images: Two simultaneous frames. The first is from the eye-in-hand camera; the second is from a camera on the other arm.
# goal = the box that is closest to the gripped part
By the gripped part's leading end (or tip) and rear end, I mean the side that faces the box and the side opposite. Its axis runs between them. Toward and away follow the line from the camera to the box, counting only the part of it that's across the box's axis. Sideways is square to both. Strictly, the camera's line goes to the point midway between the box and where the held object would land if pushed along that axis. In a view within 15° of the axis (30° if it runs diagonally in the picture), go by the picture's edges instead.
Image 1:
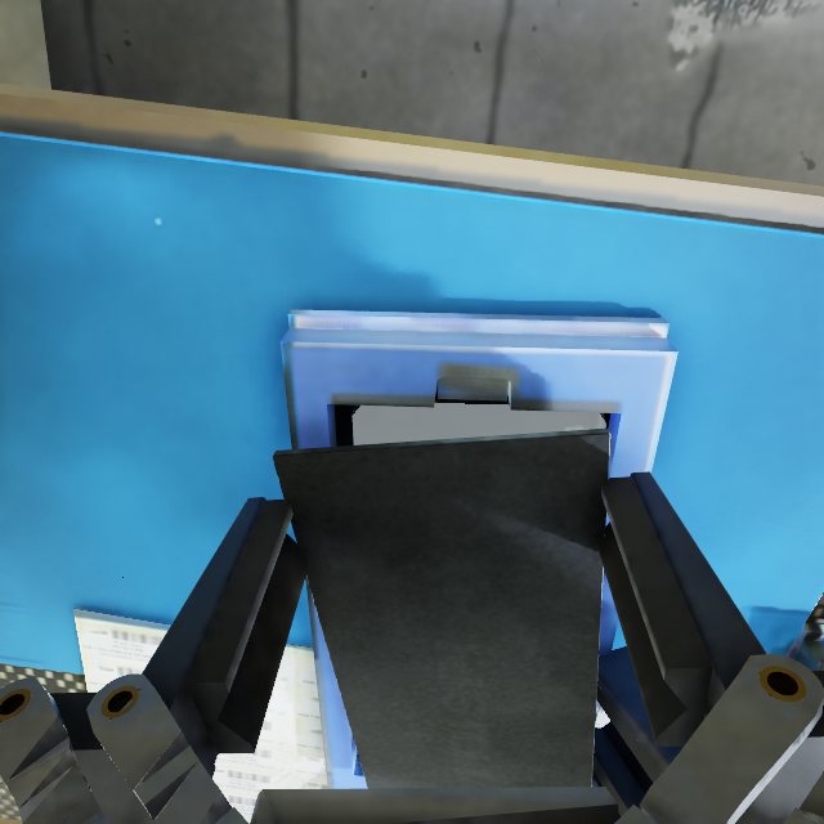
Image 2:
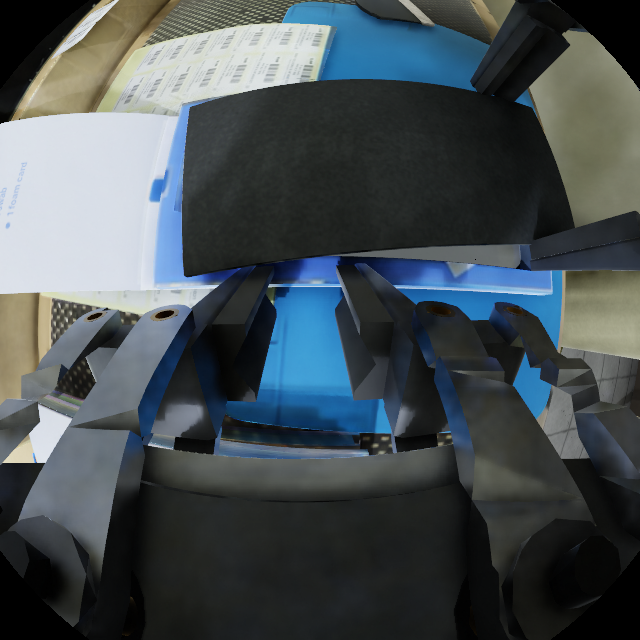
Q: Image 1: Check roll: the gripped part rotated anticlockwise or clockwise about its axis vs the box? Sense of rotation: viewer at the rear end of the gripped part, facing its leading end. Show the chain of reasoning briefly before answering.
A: Across its leading end, its midline runs from (337, 676) to (596, 670)
Matched to the box, that would run from (335, 667) to (595, 680)
So it's rolled about 7° anticlockwise
So: Anticlockwise
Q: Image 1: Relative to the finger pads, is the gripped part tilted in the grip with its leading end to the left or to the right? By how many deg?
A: Can't tell exactly from this view: somewhere between 17 degrees left and 30 degrees right. I'd look again from closer, or from another side.
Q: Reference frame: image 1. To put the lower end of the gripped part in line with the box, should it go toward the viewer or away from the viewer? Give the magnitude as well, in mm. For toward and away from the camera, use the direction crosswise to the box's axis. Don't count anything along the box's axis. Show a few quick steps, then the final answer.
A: Image 1: leading end at (464, 673), box at (460, 626)
Image 2: leading end at (406, 150), box at (381, 172)
Let g be the gap along the axis, d the offset away from image 1's camera, and s the offset to the right in image 1
s ≈ 1.1 mm
In image 1 it looks 13.5 mm out along the axis: 0.74 g + 0.67 d = 13.5
In image 2 it looks 12.9 mm out along the axis: 0.54 g - 0.41 d - 0.73 s = 12.9
Solving: g = 22.1 mm, d = -4.3 mm
So: 4.3 mm away
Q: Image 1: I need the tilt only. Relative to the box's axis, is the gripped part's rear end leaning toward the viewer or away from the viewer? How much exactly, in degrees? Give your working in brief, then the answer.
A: Leading end at (464, 673)
10 mm back along its center line: (464, 703)
If it were straight, that would be at (464, 702)
The difference has a component of 1.0 px away from the viewer
At about 2.24 px/mm, that's 1.0 / 2.24 = 0.4 mm
Its rear end leans asin(0.4 / 10) = 2° that way, so its leading end points toward the viewer
So: 2 degrees away
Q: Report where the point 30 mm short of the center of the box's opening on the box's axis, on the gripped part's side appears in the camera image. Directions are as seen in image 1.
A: (460, 705)
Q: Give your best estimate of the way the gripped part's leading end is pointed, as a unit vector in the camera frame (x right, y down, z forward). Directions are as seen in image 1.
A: [0.06, -0.51, 0.86]
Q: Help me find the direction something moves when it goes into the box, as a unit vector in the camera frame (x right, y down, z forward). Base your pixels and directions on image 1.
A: [0.07, -0.48, 0.88]
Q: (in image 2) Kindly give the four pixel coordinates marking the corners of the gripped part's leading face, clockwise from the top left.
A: (190, 109), (530, 109), (576, 246), (185, 277)
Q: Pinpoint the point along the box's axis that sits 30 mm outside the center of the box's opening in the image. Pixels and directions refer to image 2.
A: (401, 135)
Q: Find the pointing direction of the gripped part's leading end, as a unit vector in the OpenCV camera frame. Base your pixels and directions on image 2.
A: [0.01, -0.04, 1.00]
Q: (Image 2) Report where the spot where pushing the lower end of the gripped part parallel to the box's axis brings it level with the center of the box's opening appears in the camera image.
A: (391, 175)
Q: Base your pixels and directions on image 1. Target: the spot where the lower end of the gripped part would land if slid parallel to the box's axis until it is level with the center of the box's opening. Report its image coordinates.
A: (463, 617)
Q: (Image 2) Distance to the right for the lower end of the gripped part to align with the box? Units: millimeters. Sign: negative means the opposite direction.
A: -4.2
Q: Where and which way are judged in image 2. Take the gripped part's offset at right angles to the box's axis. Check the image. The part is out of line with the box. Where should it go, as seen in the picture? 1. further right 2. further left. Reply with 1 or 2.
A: 2
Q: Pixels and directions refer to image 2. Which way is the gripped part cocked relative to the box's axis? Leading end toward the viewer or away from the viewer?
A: Away
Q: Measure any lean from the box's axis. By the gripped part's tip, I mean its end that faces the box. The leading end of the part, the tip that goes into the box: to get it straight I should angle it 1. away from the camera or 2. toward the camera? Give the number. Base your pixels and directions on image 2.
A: 2
